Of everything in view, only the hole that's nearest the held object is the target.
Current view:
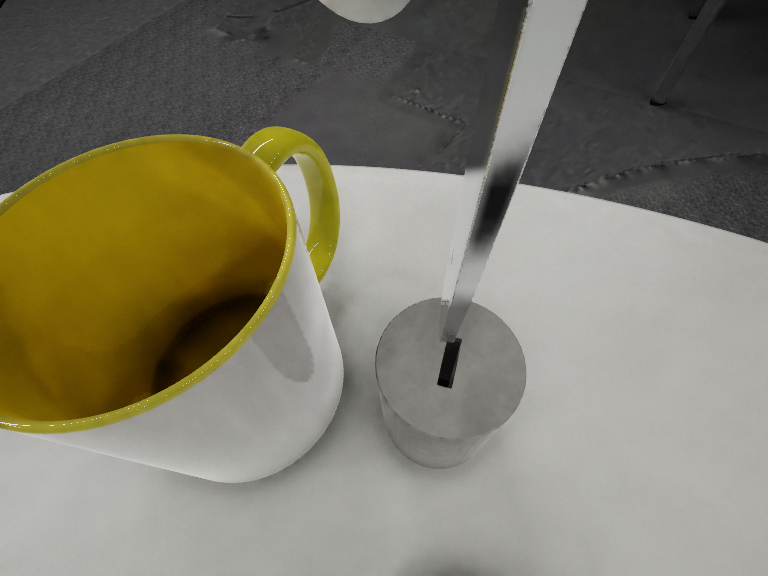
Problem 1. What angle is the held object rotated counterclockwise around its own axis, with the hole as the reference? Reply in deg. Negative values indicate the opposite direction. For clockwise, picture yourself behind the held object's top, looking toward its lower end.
11
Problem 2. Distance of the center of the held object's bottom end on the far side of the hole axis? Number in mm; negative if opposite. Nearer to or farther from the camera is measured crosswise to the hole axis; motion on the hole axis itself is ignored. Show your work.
Lower end at (445, 325), hole at (449, 361)
Gap along the axis ≈ 14.2 mm
Pushed straight in, it lands at (441, 346)
Its miss has a component of 12.5 px away from the camera
Scale that way ≈ 3.18 px/mm
Offset = 12.5 / 3.18 = 3.9 mm
Answer: 3.9
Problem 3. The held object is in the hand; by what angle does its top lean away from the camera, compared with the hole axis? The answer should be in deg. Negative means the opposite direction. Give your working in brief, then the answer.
If it were straight, the held object would be seen about 27° from end-on
It's seen about 19° from end-on
Its top leans 27 - 19 = 8° towards the camera, so its lower end points away from the camera
Answer: -8
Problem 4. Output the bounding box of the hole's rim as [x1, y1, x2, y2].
[436, 335, 462, 388]
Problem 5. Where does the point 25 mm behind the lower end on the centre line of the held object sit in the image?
(456, 286)
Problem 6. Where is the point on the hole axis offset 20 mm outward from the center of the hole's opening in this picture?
(457, 331)
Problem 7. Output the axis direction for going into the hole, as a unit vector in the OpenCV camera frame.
[0.04, 0.52, 0.85]
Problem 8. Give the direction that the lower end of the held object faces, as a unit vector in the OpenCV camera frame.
[0.06, 0.40, 0.91]
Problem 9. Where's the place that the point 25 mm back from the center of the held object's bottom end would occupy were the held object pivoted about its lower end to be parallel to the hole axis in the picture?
(456, 273)
